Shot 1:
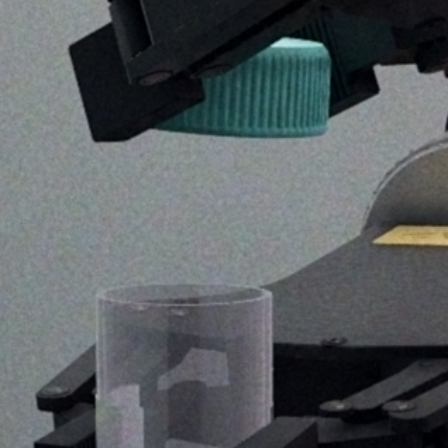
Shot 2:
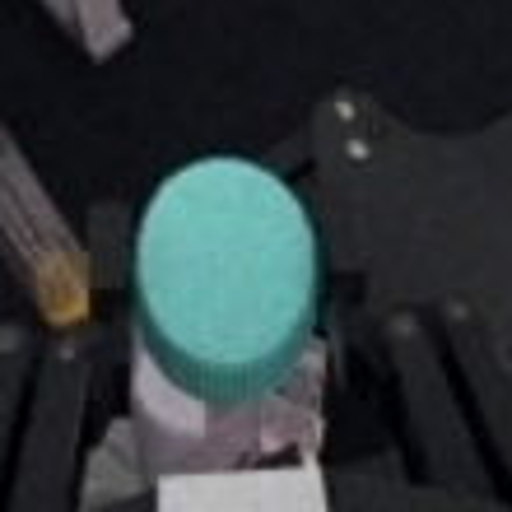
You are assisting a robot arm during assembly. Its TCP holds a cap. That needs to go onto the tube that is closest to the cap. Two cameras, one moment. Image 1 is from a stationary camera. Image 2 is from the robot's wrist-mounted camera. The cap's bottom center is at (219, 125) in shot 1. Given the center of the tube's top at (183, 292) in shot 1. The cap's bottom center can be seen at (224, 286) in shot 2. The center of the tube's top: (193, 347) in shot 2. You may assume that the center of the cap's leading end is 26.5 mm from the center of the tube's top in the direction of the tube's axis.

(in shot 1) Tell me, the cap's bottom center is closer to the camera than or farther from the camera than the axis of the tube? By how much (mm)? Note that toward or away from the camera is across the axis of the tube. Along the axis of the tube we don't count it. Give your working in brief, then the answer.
Shot 1: bottom at (219, 125), tube at (183, 292)
Shot 2: bottom at (224, 286), tube at (193, 347)
Let g be the gap along the axis, d the offset away from shot 1's camera, and s the offset to the right in shot 1
s ≈ 5.8 mm
In shot 1 it looks 26.7 mm out along the axis: 0.99 g + 0.12 d = 26.7
In shot 2 it looks 6.2 mm across the axis (right is positive): 0.72 d + 0.7 s = 6.2
Solving: g = 26.6 mm, d = 3.0 mm
So: Farther, 3.0 mm
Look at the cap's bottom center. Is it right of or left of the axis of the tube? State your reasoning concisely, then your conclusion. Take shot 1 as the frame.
Bottom at (219, 125), tube at (183, 292)
Gap along the axis ≈ 26.5 mm
Pushed straight on, it lands at (220, 290)
Its miss has a component of 36.5 px right
Scale that way ≈ 6.27 px/mm
Offset = 36.5 / 6.27 = 5.8 mm
So: Right
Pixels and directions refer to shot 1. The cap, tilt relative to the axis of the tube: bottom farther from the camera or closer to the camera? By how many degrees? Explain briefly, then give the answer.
If it were straight, the cap would be seen about 88° from end-on
It's seen about 84° from end-on
Its top leans 88 - 84 = 4° closer to the camera, so its bottom points farther from the camera
So: Farther, 4 deg
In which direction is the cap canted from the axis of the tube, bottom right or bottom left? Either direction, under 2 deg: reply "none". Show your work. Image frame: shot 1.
Bottom at (219, 125)
10 mm back along its center line: (223, 62)
If it were straight, that would be at (219, 62)
The difference has a component of 4.5 px right
At about 6.31 px/mm, that's 4.5 / 6.31 = 0.7 mm
Its top leans asin(0.7 / 10) = 4° that way, so its bottom points left
So: Left
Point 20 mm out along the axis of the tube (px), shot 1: (183, 167)
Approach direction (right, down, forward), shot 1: [0.01, 1.00, 0.08]
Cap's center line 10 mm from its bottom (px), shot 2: (224, 263)
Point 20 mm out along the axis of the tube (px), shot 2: (191, 294)
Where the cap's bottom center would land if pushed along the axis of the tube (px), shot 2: (224, 358)
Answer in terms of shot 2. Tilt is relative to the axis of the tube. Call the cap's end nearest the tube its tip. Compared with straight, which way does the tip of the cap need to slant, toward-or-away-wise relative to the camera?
Toward the camera
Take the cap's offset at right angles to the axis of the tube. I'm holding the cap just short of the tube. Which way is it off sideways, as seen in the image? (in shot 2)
Right.
